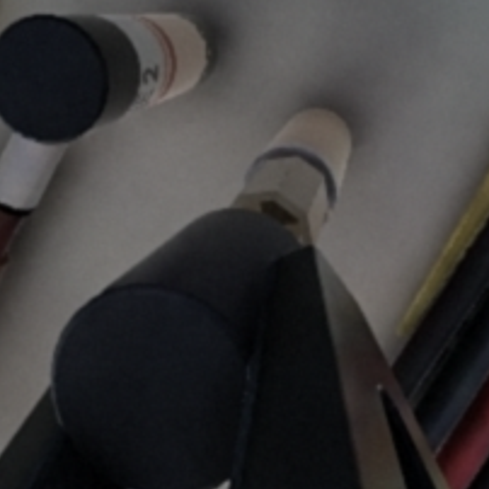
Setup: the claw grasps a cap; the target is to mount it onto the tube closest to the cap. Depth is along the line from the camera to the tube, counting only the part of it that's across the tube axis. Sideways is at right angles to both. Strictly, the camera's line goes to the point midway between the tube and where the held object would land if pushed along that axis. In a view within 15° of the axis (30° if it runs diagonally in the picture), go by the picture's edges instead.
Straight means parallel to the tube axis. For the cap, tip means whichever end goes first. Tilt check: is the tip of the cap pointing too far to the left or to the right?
right
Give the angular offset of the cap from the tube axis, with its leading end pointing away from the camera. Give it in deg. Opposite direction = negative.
0.7
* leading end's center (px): (239, 282)
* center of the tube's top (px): (264, 238)
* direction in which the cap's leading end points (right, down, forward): [0.20, -0.11, 0.97]
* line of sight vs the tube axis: 20.0°
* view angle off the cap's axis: 23.3°
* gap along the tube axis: 17.1 mm
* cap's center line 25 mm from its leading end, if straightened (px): (182, 387)
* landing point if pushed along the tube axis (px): (263, 239)
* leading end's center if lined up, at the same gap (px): (240, 281)
